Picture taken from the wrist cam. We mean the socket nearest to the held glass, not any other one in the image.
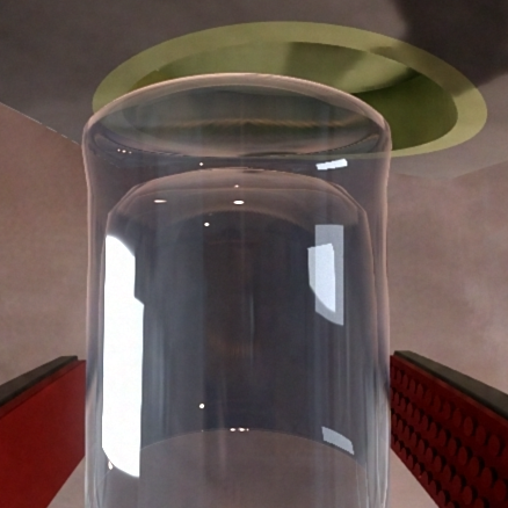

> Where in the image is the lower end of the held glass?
(237, 128)
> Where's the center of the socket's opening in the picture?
(290, 117)
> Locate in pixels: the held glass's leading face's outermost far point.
(243, 160)
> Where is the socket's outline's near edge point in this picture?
(304, 41)
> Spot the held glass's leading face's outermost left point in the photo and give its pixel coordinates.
(96, 140)
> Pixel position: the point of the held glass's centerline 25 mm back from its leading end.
(237, 240)
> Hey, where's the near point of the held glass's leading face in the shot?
(224, 67)
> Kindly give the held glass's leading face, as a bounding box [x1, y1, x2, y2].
[85, 68, 388, 160]
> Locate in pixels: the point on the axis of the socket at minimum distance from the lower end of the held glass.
(290, 120)
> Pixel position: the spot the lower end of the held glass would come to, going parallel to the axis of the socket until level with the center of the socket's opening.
(237, 125)
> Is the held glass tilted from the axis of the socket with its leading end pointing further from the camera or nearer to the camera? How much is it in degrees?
0°
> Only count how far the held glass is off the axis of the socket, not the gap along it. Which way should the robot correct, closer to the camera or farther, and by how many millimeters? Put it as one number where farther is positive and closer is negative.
-5.9 mm
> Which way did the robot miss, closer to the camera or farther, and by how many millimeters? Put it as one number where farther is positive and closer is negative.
+5.9 mm
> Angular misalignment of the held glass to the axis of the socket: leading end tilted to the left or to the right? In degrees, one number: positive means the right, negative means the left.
0
